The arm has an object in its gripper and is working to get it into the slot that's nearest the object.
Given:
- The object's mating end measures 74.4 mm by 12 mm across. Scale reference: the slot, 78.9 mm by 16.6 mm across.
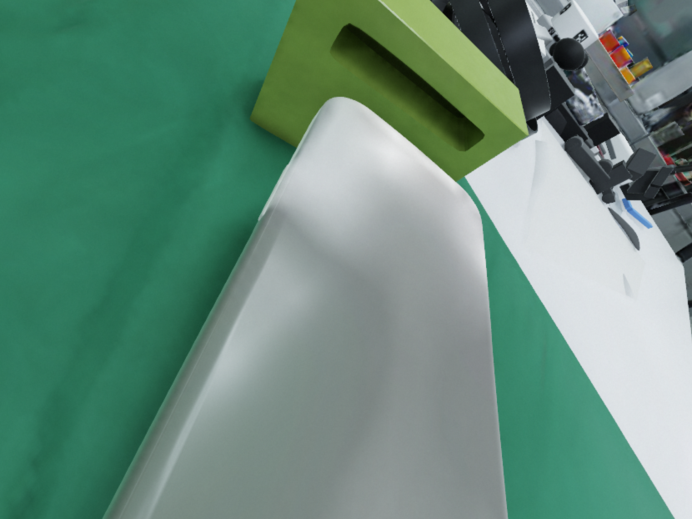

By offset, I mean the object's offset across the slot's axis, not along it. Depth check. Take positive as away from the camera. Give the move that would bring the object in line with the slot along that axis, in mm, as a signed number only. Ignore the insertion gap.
-1.7

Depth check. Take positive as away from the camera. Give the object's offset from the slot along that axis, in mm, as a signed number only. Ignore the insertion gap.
+1.7

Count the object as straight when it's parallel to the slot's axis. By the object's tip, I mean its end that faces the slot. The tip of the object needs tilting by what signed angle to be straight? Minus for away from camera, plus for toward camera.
+7°

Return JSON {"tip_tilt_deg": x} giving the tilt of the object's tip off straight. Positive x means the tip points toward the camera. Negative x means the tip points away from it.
{"tip_tilt_deg": -7}

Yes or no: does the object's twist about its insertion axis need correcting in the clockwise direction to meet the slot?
No

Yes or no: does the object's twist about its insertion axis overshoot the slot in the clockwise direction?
Yes

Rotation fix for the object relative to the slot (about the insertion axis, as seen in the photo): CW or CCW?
CCW
